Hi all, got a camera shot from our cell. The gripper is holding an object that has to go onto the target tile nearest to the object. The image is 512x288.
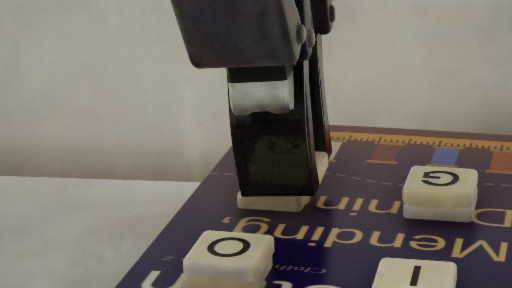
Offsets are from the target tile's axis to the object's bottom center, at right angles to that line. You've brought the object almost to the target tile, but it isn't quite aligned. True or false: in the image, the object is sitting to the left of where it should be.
False

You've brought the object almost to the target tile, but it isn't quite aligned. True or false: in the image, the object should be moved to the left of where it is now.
True
